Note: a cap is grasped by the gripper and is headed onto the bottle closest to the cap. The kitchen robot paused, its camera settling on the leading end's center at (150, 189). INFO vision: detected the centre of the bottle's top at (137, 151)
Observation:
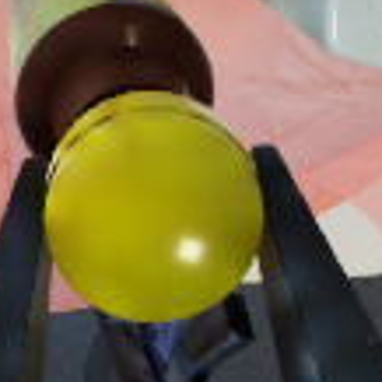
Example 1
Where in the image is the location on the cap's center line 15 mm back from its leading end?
(154, 225)
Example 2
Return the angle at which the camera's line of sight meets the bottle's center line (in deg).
31°
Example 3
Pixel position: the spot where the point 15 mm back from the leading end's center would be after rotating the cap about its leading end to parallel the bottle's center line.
(167, 235)
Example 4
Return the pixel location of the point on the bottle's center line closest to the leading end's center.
(147, 178)
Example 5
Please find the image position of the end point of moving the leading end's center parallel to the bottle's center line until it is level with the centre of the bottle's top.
(139, 162)
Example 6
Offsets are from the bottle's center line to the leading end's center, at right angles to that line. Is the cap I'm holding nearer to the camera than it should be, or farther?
It's farther than it should be.
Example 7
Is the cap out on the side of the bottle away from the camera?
Yes
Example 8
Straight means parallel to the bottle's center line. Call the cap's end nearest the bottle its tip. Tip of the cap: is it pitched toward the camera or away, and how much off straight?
Away, 10°
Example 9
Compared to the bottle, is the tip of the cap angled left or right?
Right.
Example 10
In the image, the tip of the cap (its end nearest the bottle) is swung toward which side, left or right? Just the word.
right
